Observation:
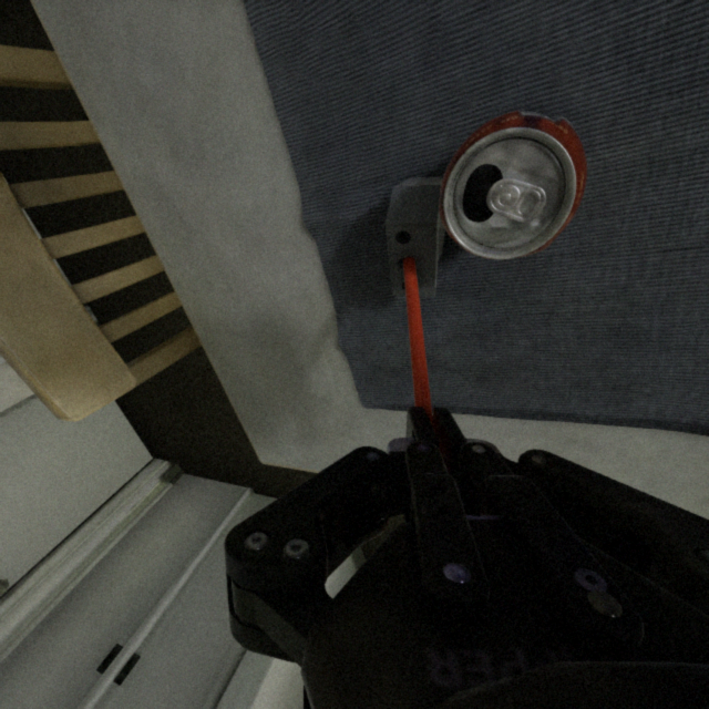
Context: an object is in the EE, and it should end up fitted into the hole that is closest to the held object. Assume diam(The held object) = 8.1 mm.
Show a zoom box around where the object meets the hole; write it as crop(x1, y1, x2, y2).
crop(340, 180, 460, 300)
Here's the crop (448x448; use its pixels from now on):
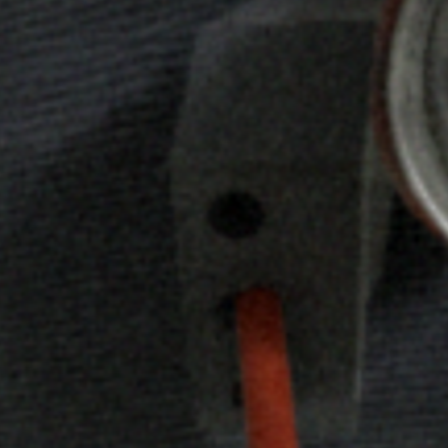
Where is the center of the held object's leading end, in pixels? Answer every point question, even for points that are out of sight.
[257, 301]
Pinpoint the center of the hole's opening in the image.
[242, 311]
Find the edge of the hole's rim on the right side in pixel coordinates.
[269, 314]
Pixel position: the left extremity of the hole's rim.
[215, 308]
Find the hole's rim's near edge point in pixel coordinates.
[245, 291]
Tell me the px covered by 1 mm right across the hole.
5.4
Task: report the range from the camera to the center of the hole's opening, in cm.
25.7 cm
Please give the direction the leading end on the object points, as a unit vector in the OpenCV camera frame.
[0.02, -0.82, 0.57]
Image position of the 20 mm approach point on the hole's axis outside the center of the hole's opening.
[230, 388]
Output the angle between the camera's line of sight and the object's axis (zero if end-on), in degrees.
41
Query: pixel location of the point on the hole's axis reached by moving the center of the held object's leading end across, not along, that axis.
[242, 314]
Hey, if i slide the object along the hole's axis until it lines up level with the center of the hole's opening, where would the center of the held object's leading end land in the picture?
[258, 298]
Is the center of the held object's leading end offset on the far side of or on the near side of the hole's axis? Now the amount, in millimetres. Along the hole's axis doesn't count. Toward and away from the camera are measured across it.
3.5 mm to the near side
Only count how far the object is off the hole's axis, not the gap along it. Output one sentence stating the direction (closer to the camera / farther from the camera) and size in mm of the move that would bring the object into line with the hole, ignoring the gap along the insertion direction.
Move it 3.5 mm farther from the camera.
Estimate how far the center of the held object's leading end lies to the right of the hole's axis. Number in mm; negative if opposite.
2.5
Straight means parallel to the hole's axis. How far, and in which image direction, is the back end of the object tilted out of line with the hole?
9° to the right
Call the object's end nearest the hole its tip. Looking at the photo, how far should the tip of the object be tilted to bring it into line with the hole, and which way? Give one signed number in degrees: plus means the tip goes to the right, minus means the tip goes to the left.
9°
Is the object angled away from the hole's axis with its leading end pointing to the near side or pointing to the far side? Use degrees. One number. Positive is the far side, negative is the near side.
2
